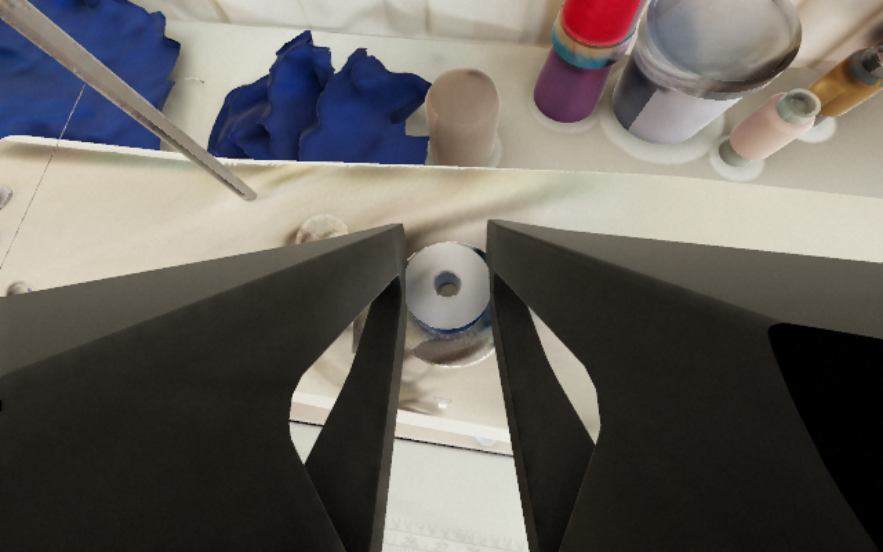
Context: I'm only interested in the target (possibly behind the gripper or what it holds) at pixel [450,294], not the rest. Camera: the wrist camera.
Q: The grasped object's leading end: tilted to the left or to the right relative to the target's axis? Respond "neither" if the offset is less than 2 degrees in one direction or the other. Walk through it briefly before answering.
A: Leading end at (447, 293)
10 mm back along its center line: (446, 282)
If it were straight, that would be at (446, 285)
The difference has a component of 0.0 px to the left
At about 4.35 px/mm, that's 0.0 / 4.35 = 0.0 mm
Its rear end leans asin(0.0 / 10) = 0° that way
So: neither
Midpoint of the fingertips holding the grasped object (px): (446, 246)
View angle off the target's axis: 10 degrees
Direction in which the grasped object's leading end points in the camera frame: [0.04, 0.30, 0.95]
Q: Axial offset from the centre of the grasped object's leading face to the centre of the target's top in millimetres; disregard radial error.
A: Hard to tell when looking along the axis: roughly 0 to 11 mm. A side view would settle it.
